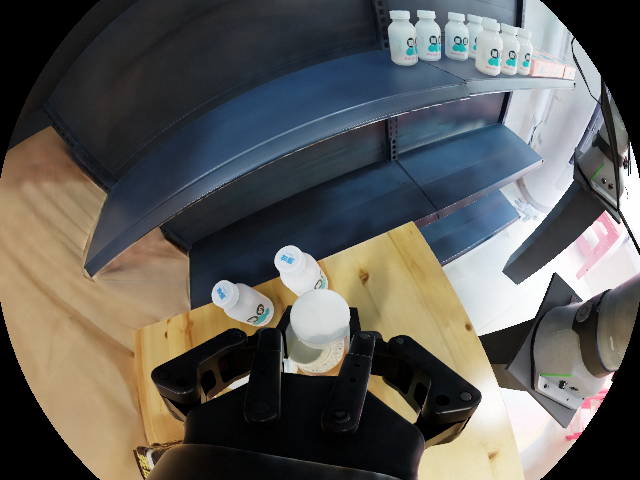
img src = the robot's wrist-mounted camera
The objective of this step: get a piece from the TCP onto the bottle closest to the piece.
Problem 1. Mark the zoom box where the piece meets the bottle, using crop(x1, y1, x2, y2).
crop(210, 270, 370, 430)
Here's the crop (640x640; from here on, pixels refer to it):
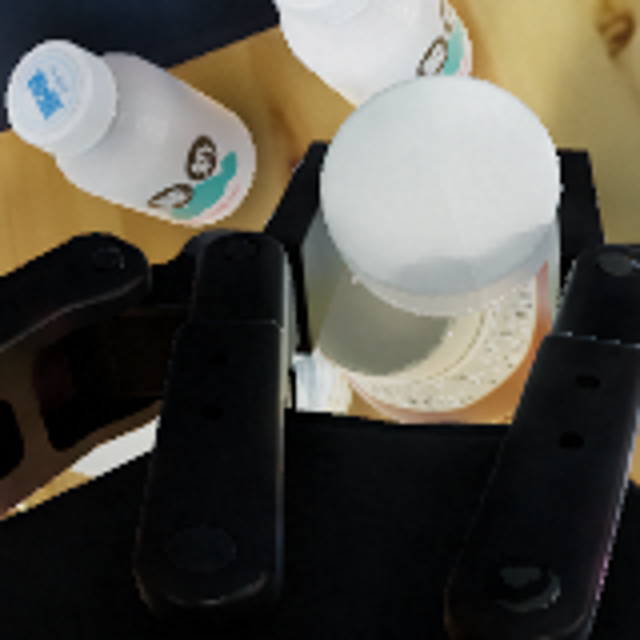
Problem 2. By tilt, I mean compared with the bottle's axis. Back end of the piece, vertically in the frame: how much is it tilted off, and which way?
12°, up
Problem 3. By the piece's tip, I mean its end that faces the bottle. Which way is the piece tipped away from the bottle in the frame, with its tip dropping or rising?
dropping
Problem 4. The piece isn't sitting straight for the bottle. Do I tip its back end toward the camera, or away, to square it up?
Away
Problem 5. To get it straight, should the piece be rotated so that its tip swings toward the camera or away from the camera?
Toward the camera
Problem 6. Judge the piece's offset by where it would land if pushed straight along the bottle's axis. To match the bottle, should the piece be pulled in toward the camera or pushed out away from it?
Pushed out
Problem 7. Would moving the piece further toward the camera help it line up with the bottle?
No
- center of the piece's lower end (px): (446, 209)
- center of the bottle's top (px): (376, 295)
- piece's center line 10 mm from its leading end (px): (441, 190)
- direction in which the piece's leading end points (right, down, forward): [0.08, 0.63, 0.77]
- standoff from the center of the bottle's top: 10.1 mm
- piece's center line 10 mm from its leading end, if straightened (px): (431, 200)
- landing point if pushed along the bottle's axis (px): (459, 217)
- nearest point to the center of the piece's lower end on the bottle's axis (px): (359, 292)
